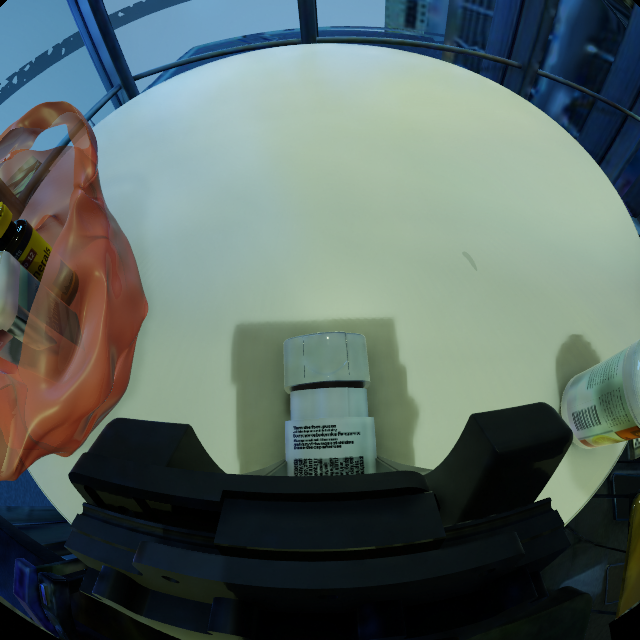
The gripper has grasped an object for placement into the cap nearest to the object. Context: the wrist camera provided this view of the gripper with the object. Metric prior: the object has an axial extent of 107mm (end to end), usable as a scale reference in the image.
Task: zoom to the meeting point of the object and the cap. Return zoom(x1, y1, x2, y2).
zoom(290, 340, 430, 480)
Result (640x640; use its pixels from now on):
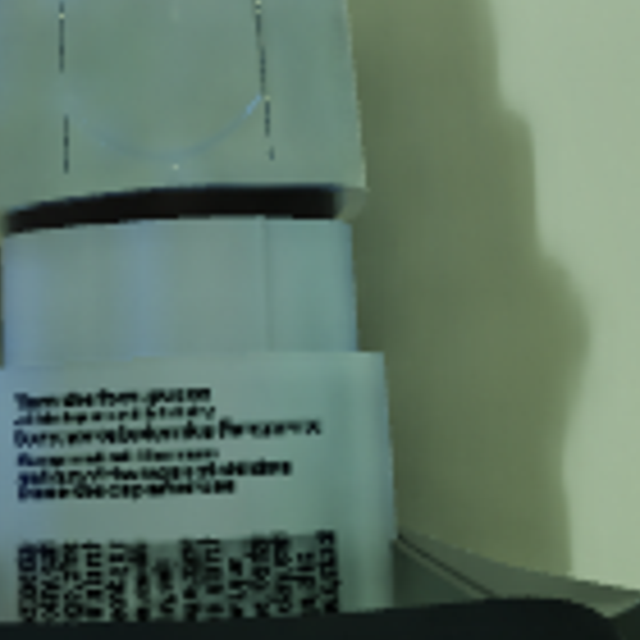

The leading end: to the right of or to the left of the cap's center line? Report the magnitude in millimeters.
Right, 0.3 mm

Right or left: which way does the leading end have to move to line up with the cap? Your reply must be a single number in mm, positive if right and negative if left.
-0.3

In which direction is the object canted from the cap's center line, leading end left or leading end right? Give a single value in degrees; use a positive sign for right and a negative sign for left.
+2

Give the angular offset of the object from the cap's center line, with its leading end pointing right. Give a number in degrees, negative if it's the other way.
+2

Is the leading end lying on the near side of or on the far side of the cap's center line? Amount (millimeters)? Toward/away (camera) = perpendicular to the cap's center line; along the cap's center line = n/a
Unclear from this view: probably between 9.0 mm to the near side and 2.0 mm to the far side. A closer look or another angle would help.

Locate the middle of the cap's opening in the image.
[172, 219]

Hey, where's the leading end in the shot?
[176, 242]

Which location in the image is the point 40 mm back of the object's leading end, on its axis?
[191, 589]

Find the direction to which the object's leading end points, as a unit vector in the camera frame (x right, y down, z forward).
[-0.03, -0.90, 0.43]

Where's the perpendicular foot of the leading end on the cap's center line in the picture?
[174, 243]

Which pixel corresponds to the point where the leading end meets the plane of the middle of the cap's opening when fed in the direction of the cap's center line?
[174, 219]
